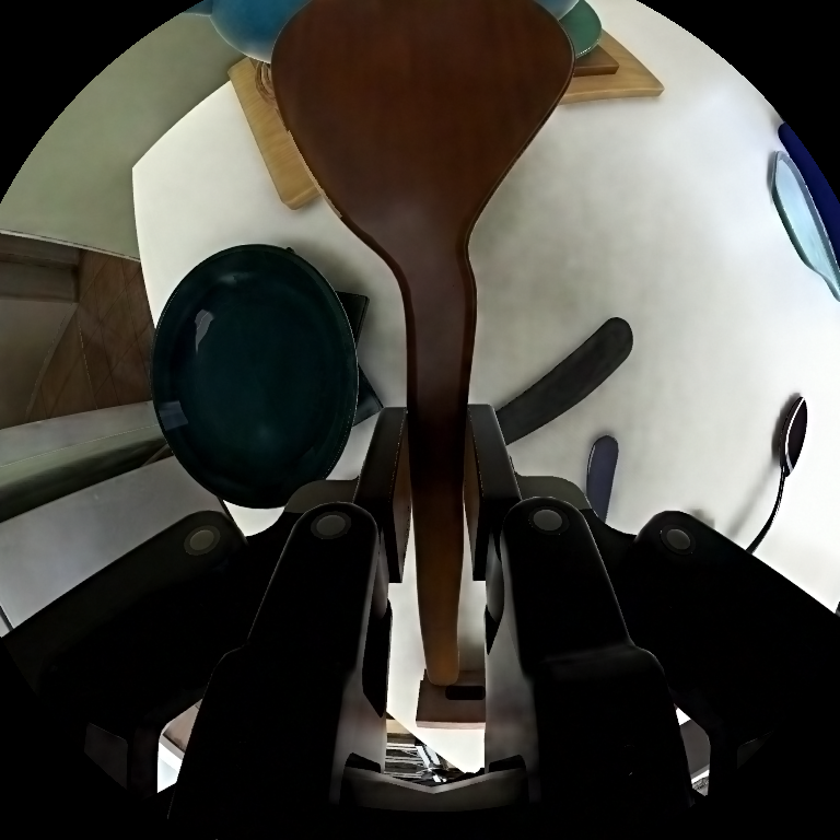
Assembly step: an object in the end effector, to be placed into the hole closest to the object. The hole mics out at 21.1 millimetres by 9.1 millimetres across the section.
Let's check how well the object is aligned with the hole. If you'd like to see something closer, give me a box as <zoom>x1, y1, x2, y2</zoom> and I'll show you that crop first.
<zoom>380, 620, 520, 760</zoom>
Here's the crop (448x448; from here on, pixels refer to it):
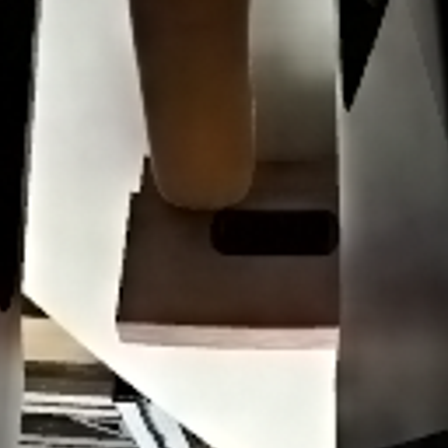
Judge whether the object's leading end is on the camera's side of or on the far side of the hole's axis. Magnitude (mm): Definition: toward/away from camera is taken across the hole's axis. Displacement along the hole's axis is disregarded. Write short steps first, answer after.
Leading end at (203, 198), hole at (275, 232)
Gap along the axis ≈ 0.4 mm
Pushed straight in, it lands at (203, 198)
Its miss has a component of 27.2 px away from the camera
Scale that way ≈ 4.41 px/mm
Offset = 27.2 / 4.41 = 6.2 mm
=> 6.2 mm to the far side
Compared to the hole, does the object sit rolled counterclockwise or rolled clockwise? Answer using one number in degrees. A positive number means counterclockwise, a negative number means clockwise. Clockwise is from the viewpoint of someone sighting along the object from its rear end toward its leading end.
3
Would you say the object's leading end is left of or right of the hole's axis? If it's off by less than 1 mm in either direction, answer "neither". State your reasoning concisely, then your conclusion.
Leading end at (203, 198), hole at (275, 232)
Gap along the axis ≈ 0.4 mm
Pushed straight in, it lands at (203, 198)
Its miss has a component of 76.6 px left
Scale that way ≈ 5.14 px/mm
Offset = 76.6 / 5.14 = 14.9 mm
=> left
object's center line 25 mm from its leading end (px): (203, 158)
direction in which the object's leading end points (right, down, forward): [0.05, 0.90, 0.43]
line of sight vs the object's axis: 18°
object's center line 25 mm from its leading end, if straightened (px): (204, 157)
